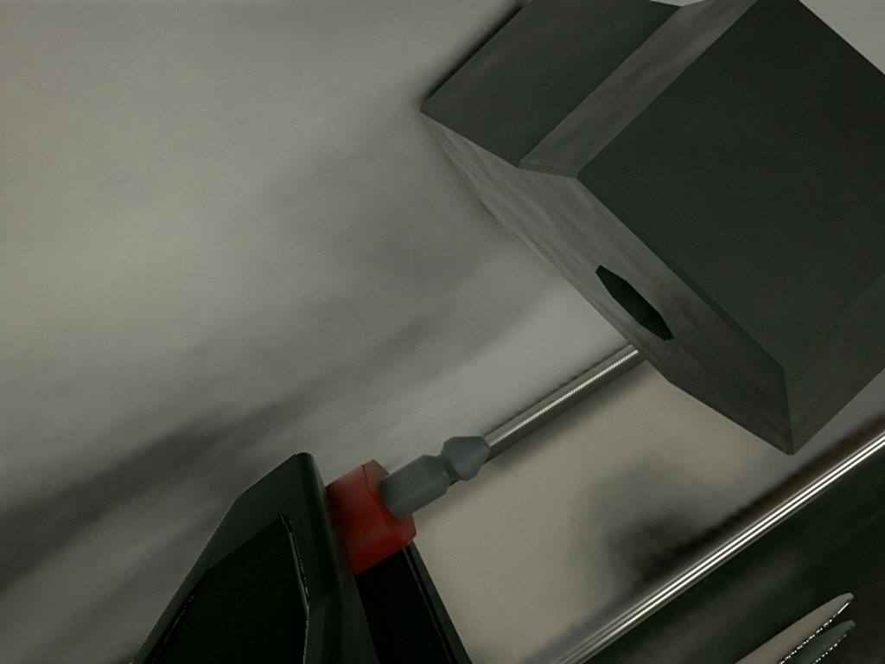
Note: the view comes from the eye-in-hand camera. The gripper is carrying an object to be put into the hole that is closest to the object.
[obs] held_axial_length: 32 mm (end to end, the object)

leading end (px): [486, 442]
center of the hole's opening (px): [633, 303]
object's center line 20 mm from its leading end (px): [361, 517]
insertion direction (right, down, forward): [0.72, -0.69, 0.00]
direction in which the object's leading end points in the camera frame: [0.84, -0.53, -0.14]
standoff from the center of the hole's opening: 26 mm
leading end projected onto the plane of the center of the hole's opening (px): [628, 307]

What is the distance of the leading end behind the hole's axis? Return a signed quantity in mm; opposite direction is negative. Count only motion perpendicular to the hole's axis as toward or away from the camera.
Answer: +4

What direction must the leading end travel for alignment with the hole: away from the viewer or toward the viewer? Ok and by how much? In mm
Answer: toward, 4 mm

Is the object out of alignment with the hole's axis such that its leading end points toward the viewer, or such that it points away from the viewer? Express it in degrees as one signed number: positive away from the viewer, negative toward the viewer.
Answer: -6

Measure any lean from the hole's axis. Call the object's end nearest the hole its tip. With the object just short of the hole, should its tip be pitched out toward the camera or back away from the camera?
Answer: Back away from the camera

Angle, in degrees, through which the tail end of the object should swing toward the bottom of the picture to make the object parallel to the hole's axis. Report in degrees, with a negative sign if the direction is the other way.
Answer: +13

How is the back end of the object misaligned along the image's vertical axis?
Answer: Tilted up
